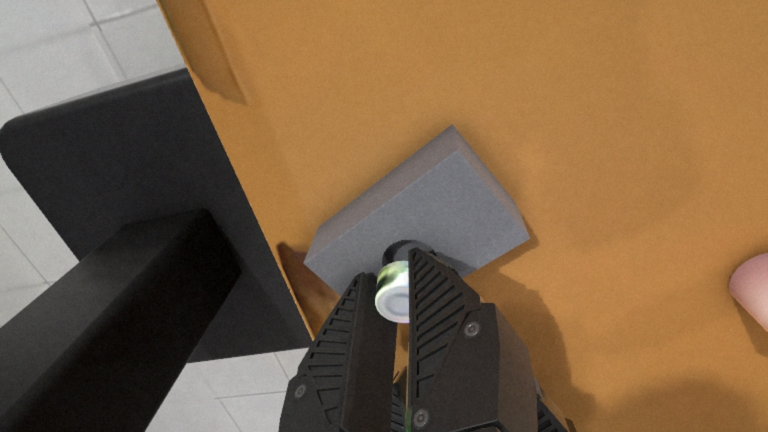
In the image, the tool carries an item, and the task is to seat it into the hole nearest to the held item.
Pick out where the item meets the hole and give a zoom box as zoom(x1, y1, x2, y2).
zoom(350, 200, 480, 330)
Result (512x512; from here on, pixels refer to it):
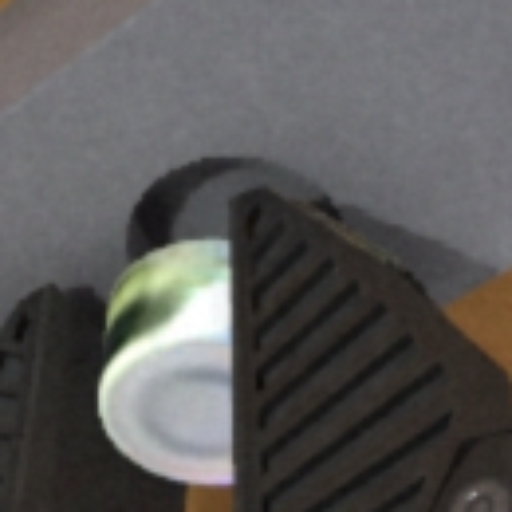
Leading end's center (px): x=215, y=310
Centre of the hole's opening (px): x=235, y=248
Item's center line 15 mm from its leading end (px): x=210, y=416
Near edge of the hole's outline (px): x=241, y=155
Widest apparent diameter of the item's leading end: 212 px
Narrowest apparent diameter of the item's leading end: 151 px
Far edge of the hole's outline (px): x=230, y=334
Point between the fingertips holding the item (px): x=209, y=327
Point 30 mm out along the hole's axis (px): x=226, y=442
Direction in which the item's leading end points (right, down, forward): [0.07, -0.59, 0.80]
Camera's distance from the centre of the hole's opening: 17.8 cm
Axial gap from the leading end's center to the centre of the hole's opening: 2.9 mm
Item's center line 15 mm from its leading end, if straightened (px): x=209, y=404
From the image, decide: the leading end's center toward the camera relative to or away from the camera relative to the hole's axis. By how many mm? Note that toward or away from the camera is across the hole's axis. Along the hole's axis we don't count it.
Away, 6.4 mm
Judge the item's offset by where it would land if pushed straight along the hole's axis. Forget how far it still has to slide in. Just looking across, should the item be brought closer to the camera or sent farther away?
closer
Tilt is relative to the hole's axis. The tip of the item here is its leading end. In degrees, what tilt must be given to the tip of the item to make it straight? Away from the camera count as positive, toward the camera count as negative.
+6°
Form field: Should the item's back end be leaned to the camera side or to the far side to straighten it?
The back end should be leaned 6° to the camera side.
